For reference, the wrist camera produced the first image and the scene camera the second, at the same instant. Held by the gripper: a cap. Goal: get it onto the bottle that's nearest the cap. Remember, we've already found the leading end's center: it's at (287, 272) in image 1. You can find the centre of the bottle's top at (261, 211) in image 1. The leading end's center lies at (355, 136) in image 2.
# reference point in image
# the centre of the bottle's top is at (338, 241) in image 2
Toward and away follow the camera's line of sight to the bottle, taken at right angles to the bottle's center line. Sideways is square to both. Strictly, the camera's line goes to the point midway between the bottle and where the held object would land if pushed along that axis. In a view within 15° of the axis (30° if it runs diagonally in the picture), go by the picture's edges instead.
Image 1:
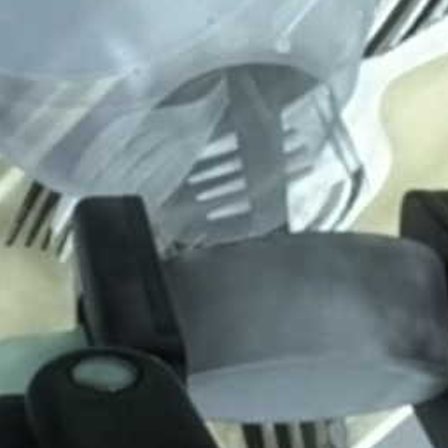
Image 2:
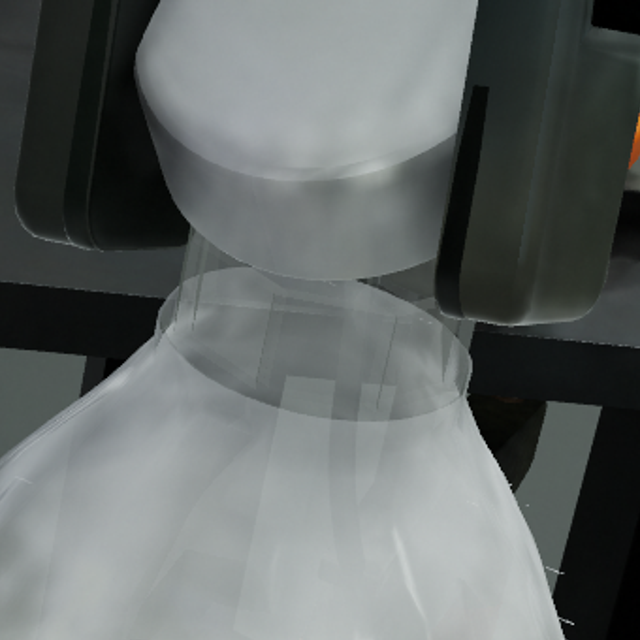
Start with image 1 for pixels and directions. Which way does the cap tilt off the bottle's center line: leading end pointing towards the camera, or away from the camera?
Towards

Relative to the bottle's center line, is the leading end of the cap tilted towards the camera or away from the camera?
Towards

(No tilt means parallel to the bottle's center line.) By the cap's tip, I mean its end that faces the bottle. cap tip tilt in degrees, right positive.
20

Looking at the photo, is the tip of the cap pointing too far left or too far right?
It's pointing too far right.
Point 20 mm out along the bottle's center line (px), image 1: (332, 352)
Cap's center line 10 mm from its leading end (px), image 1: (299, 374)
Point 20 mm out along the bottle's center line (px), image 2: (388, 3)
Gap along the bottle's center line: 0.0089 m
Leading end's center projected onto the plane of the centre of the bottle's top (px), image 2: (333, 240)
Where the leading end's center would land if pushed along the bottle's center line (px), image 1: (257, 212)
